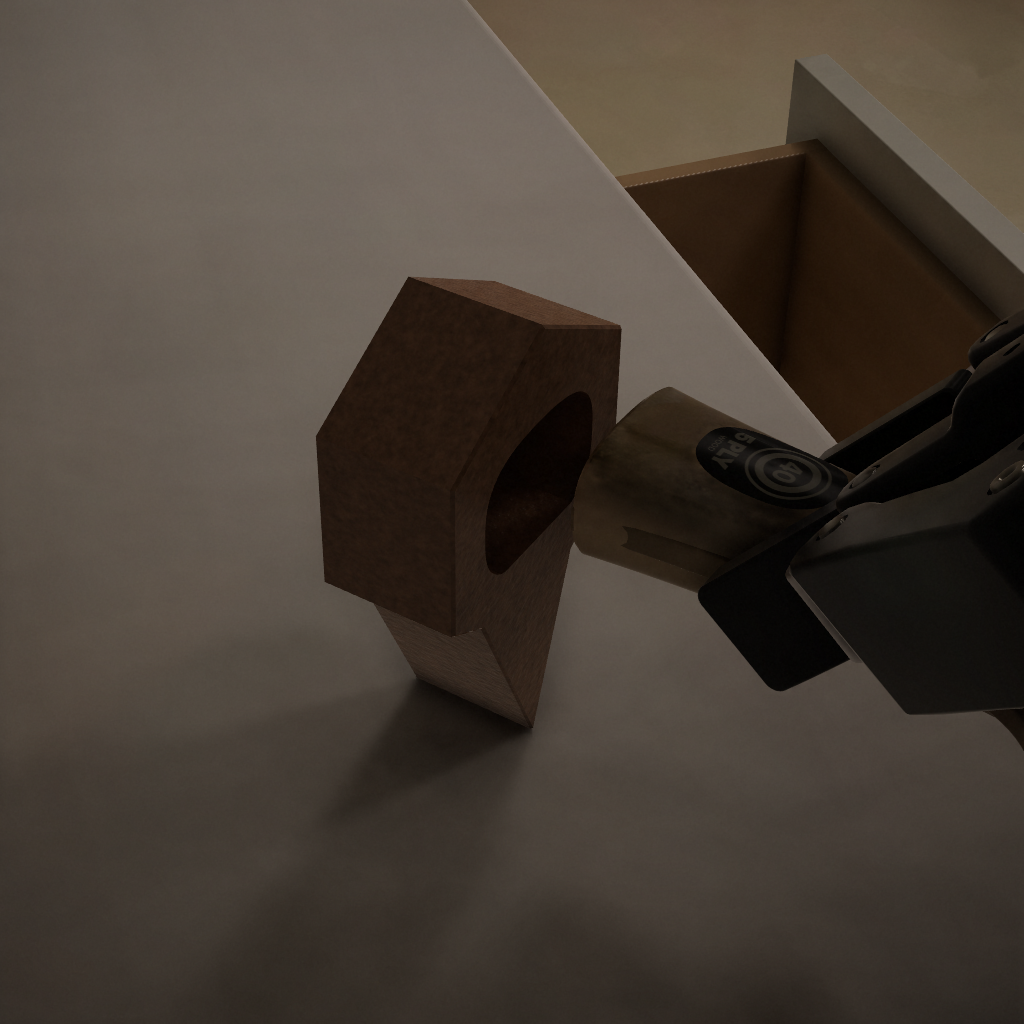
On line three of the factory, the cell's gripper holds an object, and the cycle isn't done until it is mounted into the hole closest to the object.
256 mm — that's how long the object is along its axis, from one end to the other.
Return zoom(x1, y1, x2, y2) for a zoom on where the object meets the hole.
zoom(440, 290, 860, 710)
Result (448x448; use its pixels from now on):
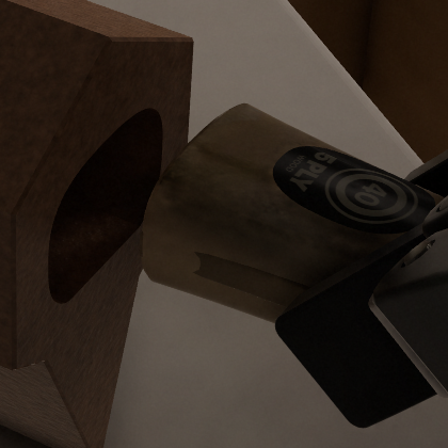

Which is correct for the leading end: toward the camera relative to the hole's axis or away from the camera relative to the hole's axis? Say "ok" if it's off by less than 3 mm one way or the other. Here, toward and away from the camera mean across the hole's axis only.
Away

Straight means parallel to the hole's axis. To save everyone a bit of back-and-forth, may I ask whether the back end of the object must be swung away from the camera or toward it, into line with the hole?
Away

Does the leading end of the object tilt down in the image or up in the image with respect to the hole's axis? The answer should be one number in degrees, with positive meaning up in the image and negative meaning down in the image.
2

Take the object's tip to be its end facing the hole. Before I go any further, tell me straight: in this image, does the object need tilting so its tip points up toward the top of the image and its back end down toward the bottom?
No
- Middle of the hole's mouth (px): (107, 201)
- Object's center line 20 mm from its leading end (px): (298, 231)
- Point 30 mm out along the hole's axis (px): (272, 266)
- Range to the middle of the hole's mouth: 34.3 cm
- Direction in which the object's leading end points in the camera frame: [-0.81, -0.37, 0.44]
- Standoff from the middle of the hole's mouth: 9 mm
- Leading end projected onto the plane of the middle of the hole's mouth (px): (148, 168)
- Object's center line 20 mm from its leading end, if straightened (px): (302, 227)
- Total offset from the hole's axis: 13 mm
